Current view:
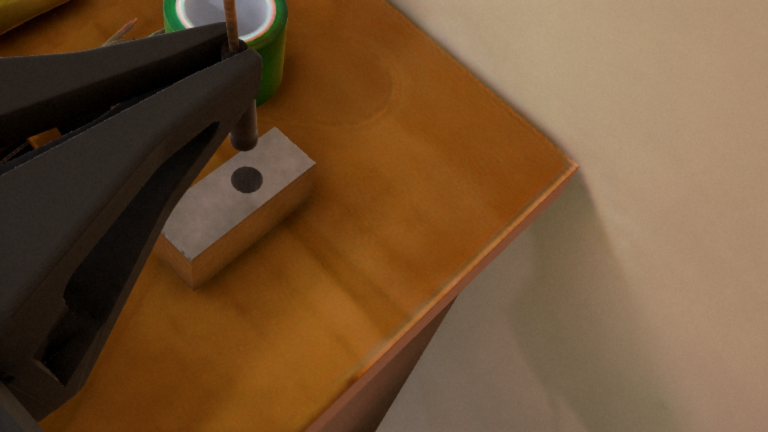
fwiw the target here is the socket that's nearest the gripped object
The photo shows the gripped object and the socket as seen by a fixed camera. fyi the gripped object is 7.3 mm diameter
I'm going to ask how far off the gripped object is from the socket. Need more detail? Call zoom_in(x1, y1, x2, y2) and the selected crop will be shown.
zoom_in(180, 110, 320, 250)
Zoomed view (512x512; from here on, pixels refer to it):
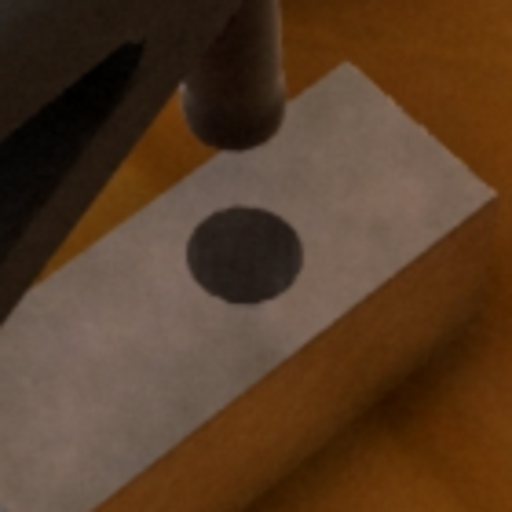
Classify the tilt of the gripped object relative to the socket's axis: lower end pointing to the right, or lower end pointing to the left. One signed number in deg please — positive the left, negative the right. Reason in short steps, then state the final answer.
Lower end at (235, 107)
10 mm back along its center line: (228, 48)
If it were straight, that would be at (237, 23)
The difference has a component of 8.3 px to the left
At about 15.02 px/mm, that's 8.3 / 15.02 = 0.6 mm
Its top leans asin(0.6 / 10) = 3° that way, so its lower end points to the right
So: -3
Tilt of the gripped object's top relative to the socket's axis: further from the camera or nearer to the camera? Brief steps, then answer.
If it were straight, the gripped object would be seen about 35° from end-on
It's seen about 24° from end-on
Its top leans 35 - 24 = 11° nearer to the camera, so its lower end points further from the camera
So: nearer
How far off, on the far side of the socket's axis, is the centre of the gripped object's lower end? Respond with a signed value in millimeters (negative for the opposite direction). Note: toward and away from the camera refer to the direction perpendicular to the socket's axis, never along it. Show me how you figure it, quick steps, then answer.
Lower end at (235, 107), socket at (244, 254)
Gap along the axis ≈ 19.1 mm
Pushed straight in, it lands at (230, 251)
Its miss has a component of 2.6 px further from the camera
Scale that way ≈ 11.09 px/mm
Offset = 2.6 / 11.09 = 0.2 mm
So: 0.2
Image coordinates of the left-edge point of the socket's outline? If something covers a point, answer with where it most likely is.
(185, 252)
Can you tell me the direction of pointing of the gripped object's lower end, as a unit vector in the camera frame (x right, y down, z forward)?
[-0.12, 0.31, 0.94]
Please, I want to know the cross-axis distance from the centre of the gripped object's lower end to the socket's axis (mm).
1.1 mm
